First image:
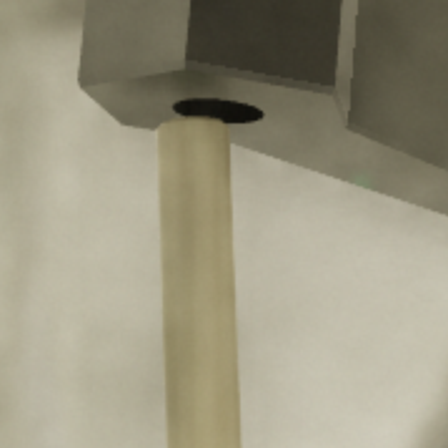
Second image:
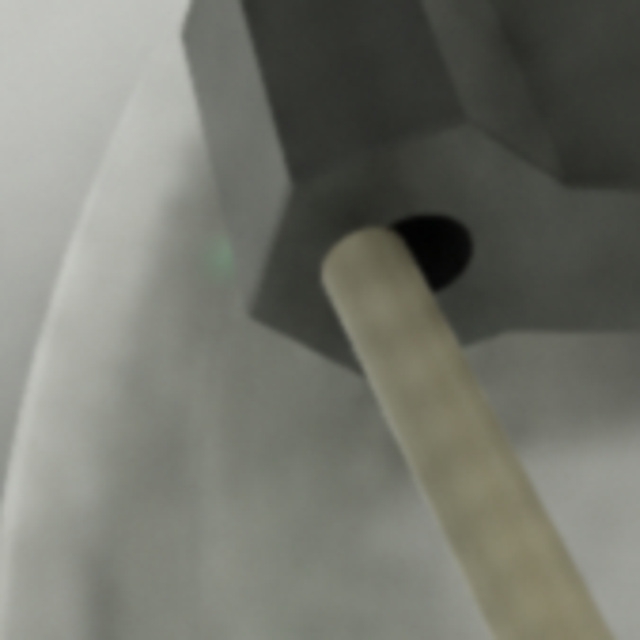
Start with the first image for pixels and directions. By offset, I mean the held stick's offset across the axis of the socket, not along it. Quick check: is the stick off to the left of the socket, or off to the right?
It's off to the left.

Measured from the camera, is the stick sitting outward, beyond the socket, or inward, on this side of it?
Inward

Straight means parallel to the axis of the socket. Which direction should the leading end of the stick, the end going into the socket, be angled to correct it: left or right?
right

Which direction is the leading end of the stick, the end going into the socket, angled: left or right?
left
